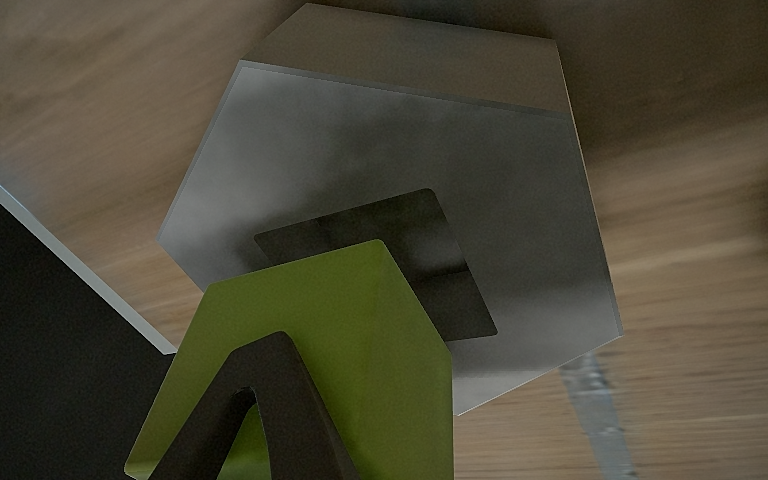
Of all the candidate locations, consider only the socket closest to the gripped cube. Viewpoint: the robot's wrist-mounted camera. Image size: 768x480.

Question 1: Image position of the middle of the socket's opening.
(378, 286)
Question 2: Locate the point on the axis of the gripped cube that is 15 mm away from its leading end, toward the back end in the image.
(327, 362)
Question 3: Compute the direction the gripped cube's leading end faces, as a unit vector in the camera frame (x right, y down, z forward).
[0.09, -0.69, 0.72]
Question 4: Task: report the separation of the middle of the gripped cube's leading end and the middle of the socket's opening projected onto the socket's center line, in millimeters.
7.4 mm
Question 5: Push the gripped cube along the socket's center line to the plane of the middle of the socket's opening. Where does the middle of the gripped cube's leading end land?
(342, 302)
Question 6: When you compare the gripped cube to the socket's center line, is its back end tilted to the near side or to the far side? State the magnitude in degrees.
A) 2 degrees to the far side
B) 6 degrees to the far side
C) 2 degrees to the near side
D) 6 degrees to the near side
A
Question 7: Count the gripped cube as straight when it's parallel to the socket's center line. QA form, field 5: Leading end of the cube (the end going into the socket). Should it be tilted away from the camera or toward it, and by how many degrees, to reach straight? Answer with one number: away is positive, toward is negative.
2°
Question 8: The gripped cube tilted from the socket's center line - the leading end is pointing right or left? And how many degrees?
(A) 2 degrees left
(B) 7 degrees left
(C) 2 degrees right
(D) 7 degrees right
B
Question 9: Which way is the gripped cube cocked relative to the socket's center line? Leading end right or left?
Left
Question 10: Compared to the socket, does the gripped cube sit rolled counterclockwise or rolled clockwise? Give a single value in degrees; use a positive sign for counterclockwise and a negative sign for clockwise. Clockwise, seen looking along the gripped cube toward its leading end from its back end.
-1
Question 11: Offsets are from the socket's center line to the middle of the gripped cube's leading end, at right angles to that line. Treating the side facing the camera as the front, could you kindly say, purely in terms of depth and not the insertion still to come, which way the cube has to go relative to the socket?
Toward the front
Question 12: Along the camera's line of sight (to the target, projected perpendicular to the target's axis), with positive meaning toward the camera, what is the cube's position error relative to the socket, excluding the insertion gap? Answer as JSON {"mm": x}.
{"mm": -12.4}
